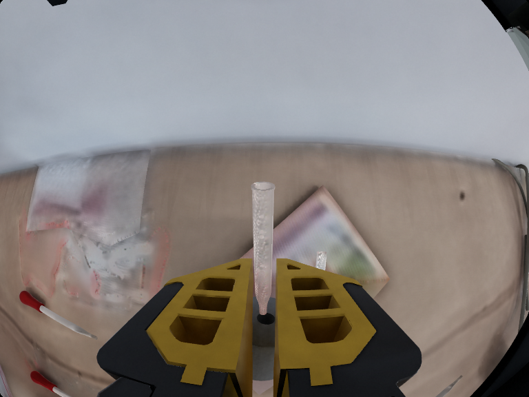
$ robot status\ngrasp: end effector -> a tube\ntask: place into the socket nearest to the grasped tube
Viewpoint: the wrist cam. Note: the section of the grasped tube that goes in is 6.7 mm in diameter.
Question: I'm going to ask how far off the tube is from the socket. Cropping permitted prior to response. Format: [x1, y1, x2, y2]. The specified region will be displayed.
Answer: [210, 260, 320, 370]
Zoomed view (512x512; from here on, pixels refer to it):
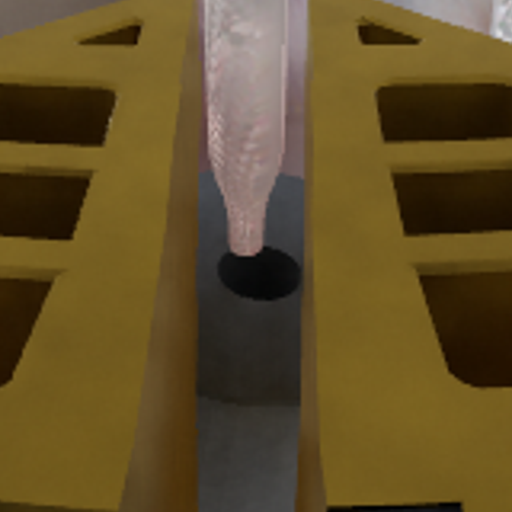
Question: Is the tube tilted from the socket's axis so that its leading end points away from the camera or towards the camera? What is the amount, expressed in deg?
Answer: 14° away
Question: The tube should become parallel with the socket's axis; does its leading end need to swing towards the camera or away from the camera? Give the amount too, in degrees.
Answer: 14° towards
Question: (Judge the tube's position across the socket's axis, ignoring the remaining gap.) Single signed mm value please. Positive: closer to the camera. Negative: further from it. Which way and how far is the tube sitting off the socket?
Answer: -1.4
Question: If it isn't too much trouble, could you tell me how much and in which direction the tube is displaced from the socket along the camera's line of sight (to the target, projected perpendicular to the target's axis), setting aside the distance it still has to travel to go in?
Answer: 1.4 mm away from the camera
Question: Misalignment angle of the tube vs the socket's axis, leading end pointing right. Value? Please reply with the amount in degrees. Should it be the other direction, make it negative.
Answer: 5
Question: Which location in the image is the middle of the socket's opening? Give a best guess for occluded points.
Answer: [259, 272]
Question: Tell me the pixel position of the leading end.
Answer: [246, 243]
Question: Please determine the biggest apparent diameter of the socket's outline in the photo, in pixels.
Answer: 86
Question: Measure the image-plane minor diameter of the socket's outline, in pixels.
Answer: 55
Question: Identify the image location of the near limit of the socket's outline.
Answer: [255, 300]
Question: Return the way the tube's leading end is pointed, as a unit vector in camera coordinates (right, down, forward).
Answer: [0.00, 0.90, 0.43]
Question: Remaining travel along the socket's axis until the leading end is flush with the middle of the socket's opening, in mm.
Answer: 2.4 mm
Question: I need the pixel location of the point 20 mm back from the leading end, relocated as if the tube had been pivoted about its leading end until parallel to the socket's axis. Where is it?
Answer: [271, 79]
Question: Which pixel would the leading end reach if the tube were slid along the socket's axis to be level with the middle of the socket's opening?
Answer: [243, 260]
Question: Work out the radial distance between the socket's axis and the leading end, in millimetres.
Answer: 2.3
